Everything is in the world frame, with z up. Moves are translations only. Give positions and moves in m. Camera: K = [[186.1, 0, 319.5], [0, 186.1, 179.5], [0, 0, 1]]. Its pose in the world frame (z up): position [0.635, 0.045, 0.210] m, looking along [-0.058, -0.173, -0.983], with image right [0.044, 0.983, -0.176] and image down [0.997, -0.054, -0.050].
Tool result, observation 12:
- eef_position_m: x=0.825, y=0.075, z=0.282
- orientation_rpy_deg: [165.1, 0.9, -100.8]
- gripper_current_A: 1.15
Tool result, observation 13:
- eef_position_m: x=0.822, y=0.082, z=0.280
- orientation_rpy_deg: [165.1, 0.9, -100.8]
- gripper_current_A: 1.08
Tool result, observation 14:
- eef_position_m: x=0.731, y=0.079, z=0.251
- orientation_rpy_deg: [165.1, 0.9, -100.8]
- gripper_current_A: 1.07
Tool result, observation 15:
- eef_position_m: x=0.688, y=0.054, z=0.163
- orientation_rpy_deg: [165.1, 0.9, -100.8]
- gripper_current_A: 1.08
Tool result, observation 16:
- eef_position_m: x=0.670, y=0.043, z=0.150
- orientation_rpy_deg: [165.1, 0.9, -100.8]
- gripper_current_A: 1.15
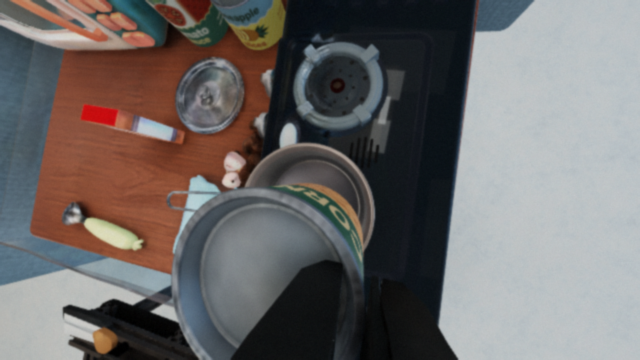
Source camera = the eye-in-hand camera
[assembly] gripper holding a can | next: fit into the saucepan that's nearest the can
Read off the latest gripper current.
1.15 A
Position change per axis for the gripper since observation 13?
x=-0.152, y=-0.039, z=-0.130
